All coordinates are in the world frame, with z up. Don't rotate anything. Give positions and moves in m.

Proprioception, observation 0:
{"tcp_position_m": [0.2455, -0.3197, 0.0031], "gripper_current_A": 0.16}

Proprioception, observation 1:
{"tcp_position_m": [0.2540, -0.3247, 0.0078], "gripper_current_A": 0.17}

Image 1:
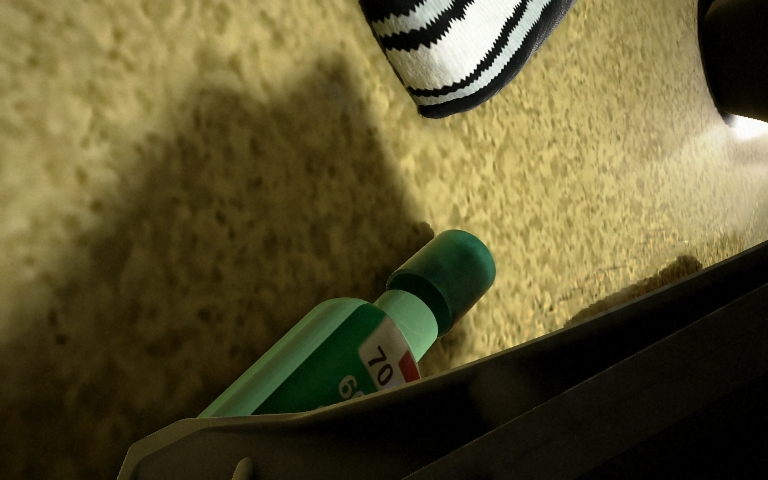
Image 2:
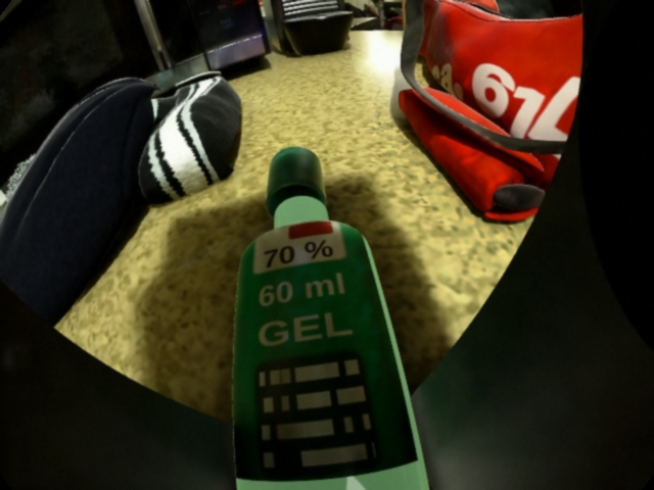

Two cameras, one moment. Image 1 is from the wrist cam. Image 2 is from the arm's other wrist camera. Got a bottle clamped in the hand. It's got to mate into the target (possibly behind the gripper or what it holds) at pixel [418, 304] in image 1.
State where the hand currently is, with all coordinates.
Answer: [0.2540, -0.3247, 0.0078]
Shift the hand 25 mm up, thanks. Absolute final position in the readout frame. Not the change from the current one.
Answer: [0.2540, -0.3247, 0.0328]
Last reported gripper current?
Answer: 0.17 A
